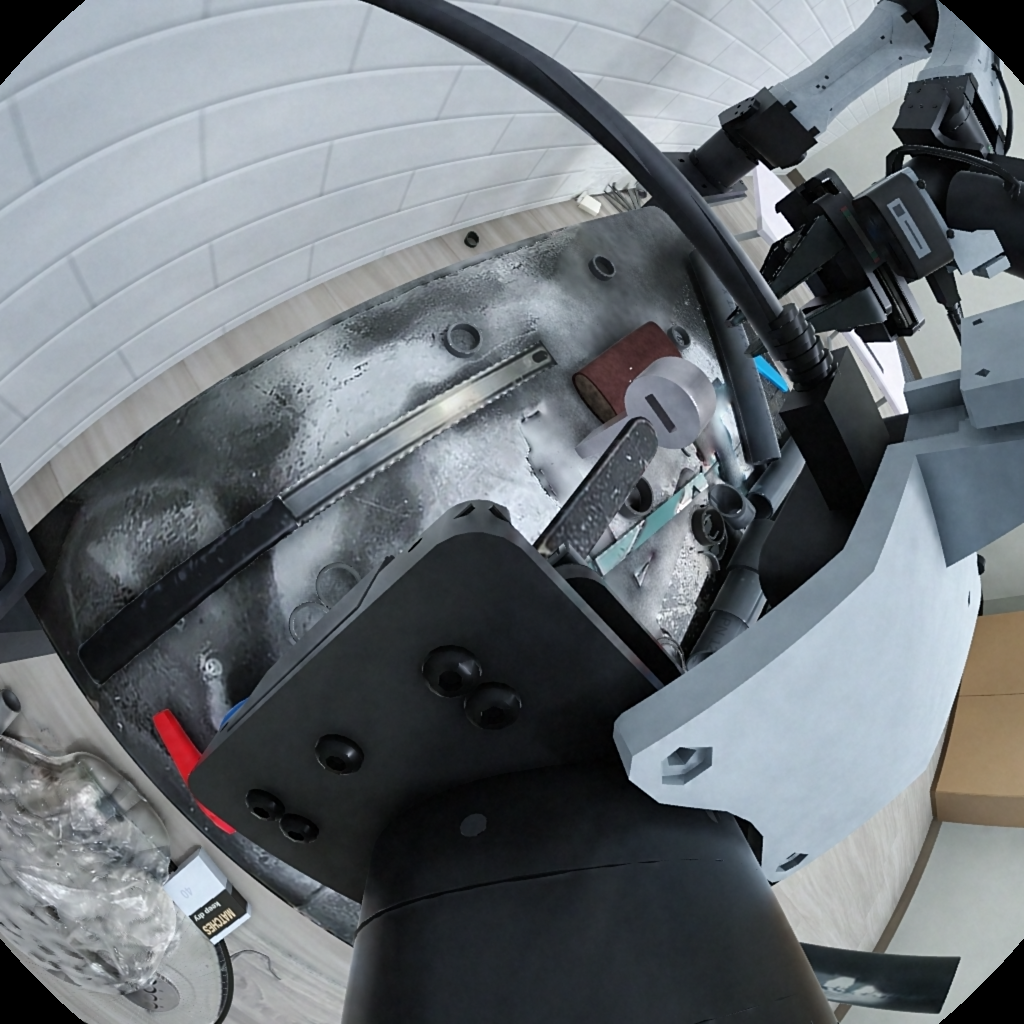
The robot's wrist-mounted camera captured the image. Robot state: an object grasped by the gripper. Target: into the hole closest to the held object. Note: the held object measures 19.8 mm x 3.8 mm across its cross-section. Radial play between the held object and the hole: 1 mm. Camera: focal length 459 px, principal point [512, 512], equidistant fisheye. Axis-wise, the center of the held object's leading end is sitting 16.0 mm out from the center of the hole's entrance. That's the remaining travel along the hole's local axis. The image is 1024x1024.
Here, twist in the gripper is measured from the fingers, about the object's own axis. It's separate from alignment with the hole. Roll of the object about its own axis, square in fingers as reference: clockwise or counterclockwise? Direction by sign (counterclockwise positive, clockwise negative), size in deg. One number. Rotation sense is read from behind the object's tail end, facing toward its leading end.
-8
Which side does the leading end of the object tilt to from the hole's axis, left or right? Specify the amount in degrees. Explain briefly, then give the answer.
Leading end at [650, 426]
50 mm back along its center line: [598, 499]
If it were straight, that would be at [589, 492]
The difference has a component of 11.1 px right
At about 2.57 px/mm, that's 11.1 / 2.57 = 4.3 mm
Its tail end leans asin(4.3 / 50) = 5° that way, so its leading end points left
Final answer: 5° left
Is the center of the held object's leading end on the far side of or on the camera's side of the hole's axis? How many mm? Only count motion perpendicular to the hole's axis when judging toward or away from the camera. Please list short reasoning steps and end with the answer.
Leading end at [650, 426], hole at [661, 413]
Gap along the axis ≈ 16.0 mm
Pushed straight in, it lands at [665, 409]
Its miss has a component of 6.3 px towards the camera
Scale that way ≈ 1.53 px/mm
Offset = 6.3 / 1.53 = 4.1 mm
Final answer: 4.1 mm to the camera's side
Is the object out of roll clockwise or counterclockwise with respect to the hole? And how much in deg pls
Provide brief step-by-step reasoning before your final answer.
Across its leading end, its midline runs from [644, 417] to [655, 435]
Matched to the hole, that would run from [643, 417] to [657, 434]
So it's rolled about 10° clockwise
Final answer: 10° clockwise
